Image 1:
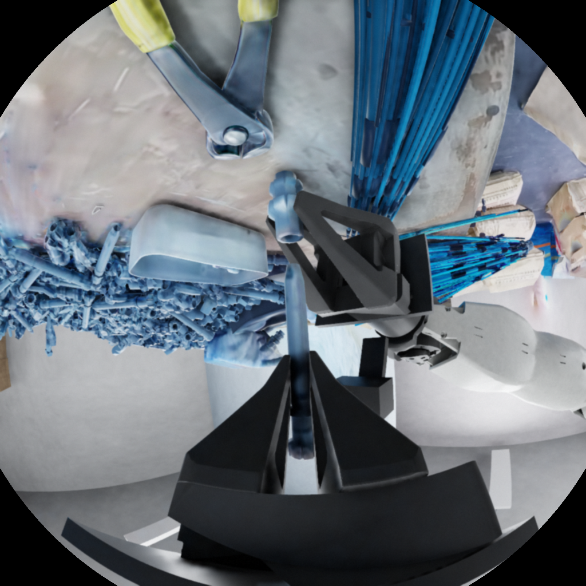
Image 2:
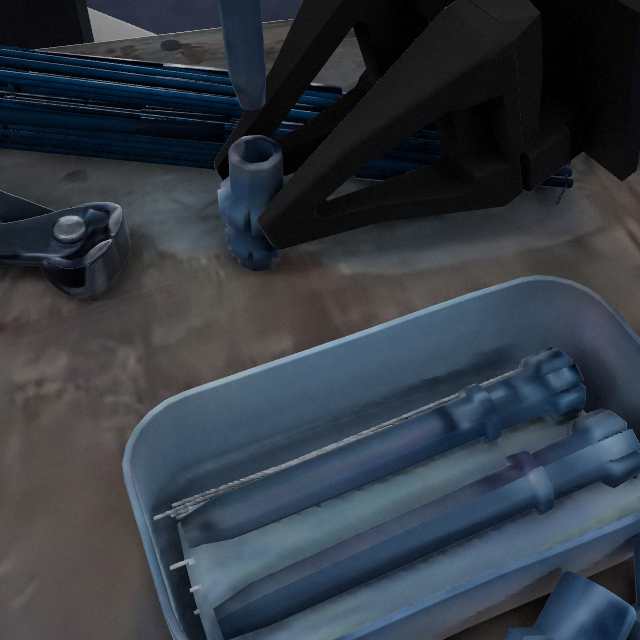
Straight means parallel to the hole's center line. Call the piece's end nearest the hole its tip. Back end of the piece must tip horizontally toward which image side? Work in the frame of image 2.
Right
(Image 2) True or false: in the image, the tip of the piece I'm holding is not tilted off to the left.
True
